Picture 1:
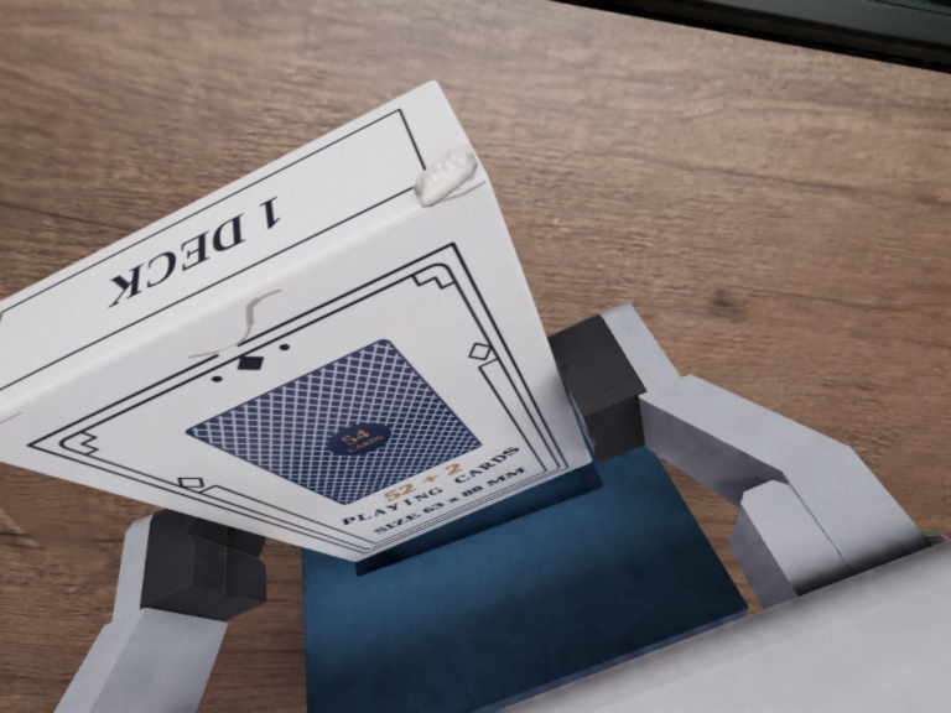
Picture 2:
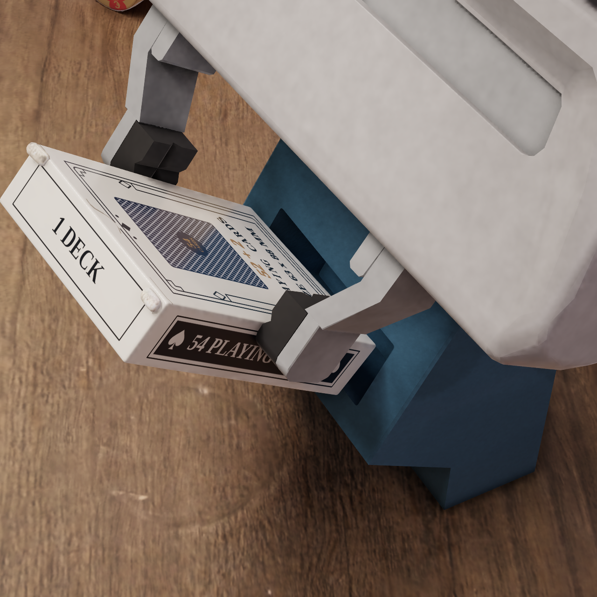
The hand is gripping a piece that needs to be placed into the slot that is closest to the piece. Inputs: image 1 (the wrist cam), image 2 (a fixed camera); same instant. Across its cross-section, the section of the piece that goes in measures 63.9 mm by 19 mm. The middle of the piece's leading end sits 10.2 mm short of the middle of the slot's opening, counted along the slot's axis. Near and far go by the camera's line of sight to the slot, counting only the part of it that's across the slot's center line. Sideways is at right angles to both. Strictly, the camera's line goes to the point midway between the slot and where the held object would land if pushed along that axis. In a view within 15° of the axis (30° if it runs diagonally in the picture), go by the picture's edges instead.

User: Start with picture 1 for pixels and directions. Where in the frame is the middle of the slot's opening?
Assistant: (469, 494)

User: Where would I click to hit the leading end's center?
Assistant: (460, 478)

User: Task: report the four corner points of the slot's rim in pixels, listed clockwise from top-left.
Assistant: (348, 500), (571, 419), (604, 486), (356, 577)

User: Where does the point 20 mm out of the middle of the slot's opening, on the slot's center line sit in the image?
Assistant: (450, 457)

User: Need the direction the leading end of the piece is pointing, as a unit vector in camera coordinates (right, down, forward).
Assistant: [0.30, 0.47, 0.83]

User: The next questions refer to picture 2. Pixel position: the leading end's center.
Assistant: (293, 298)

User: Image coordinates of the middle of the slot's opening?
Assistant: (317, 303)

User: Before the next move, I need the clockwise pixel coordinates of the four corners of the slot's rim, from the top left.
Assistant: (281, 206), (395, 346), (356, 406), (248, 264)

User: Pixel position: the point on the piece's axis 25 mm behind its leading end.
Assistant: (240, 286)

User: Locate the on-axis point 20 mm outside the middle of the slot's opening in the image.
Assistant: (266, 296)

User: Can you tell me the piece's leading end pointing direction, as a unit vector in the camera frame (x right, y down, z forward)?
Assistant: [0.58, 0.13, 0.80]

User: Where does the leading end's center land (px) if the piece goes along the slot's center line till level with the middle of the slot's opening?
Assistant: (319, 302)

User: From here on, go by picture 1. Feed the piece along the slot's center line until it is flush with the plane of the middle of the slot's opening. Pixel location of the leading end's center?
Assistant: (469, 496)

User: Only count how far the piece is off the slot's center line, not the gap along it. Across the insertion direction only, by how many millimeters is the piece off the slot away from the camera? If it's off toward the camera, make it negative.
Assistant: -0.6 mm

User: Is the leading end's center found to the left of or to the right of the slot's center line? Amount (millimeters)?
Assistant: 0.4 mm left

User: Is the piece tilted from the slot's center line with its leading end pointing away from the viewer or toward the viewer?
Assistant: Away

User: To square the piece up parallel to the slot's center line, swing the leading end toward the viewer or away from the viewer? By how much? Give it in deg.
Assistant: 8 degrees toward
